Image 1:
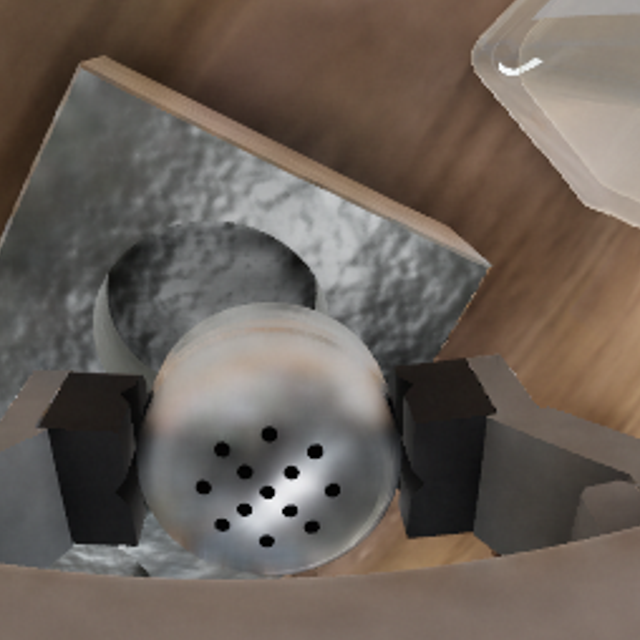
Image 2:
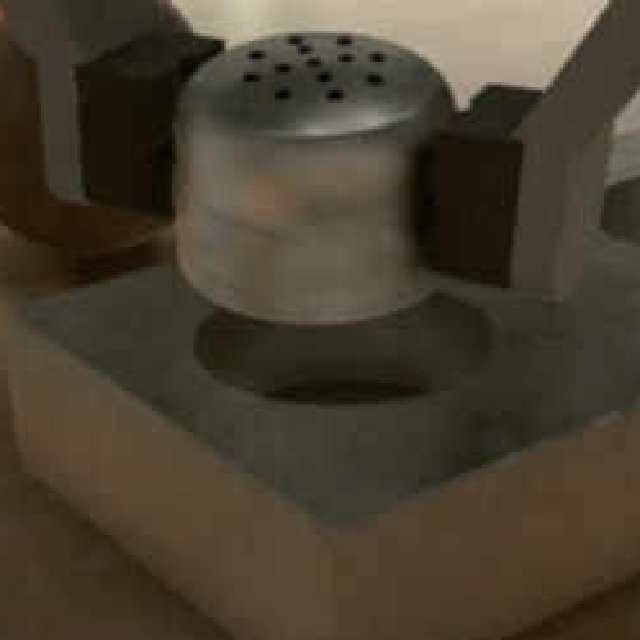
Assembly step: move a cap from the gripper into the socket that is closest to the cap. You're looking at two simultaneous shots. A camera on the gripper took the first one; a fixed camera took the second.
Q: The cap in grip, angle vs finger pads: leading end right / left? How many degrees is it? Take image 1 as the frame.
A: 0°
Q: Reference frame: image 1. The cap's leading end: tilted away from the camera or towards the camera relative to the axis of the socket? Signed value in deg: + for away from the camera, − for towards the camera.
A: +9
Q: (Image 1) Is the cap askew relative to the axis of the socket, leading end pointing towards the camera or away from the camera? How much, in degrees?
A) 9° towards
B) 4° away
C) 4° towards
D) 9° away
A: D
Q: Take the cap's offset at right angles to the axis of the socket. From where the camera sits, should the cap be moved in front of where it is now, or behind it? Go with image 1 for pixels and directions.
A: in front
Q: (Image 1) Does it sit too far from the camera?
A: Yes.
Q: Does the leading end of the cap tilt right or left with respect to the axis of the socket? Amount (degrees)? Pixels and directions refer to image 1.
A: Right, 4°
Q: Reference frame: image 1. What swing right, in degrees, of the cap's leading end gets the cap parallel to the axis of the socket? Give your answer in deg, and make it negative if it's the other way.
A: -4
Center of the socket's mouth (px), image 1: [211, 333]
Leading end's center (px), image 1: [270, 413]
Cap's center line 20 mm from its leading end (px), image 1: [268, 481]
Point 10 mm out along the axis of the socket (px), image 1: [210, 366]
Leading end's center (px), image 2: [319, 245]
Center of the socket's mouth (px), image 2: [344, 336]
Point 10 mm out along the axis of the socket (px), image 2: [342, 251]
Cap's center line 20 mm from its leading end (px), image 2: [314, 84]
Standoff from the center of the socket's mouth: 6.0 mm
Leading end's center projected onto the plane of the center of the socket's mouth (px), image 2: [320, 293]
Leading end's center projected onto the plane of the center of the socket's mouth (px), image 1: [267, 392]
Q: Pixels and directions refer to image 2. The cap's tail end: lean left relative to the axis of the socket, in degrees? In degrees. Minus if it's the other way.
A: 0
